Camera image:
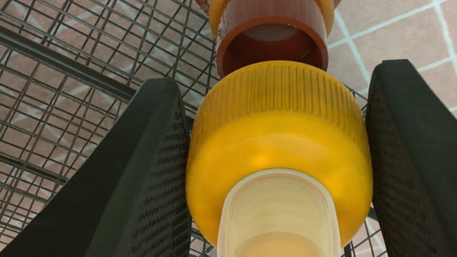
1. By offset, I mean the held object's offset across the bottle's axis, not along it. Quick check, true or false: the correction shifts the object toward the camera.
True
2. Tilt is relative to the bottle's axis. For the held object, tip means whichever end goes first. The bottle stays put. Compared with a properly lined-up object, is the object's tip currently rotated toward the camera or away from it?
The tip is rotated 14° away from the camera.
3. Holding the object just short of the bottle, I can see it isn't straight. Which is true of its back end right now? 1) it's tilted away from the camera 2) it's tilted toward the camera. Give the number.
2
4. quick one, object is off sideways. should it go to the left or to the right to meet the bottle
to the left
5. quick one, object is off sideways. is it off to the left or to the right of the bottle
to the right
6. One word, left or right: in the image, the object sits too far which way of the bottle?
right
